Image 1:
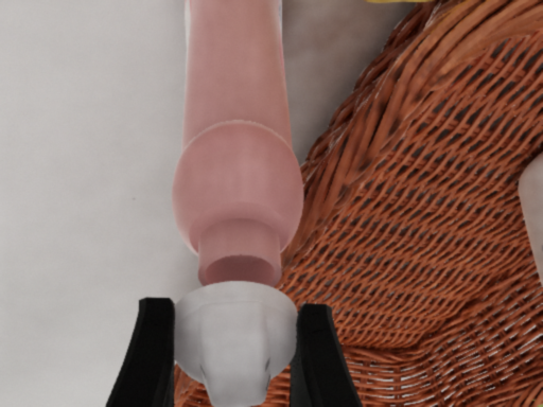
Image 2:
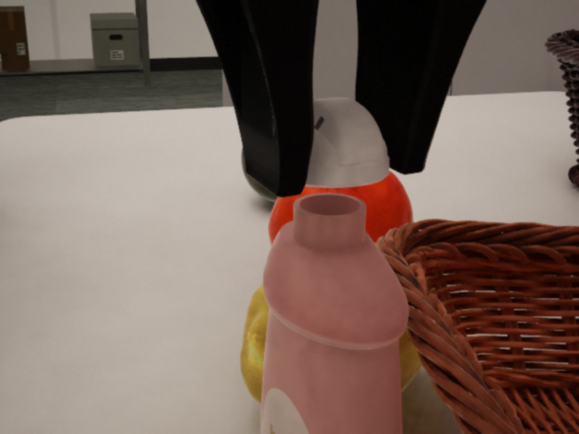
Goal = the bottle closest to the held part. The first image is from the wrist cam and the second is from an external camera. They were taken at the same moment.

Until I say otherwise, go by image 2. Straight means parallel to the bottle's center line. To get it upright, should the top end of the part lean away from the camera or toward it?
toward
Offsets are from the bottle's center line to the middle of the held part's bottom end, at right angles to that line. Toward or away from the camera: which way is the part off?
Toward the camera
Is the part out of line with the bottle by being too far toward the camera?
Yes
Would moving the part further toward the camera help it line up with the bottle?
No
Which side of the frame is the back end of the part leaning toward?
Left
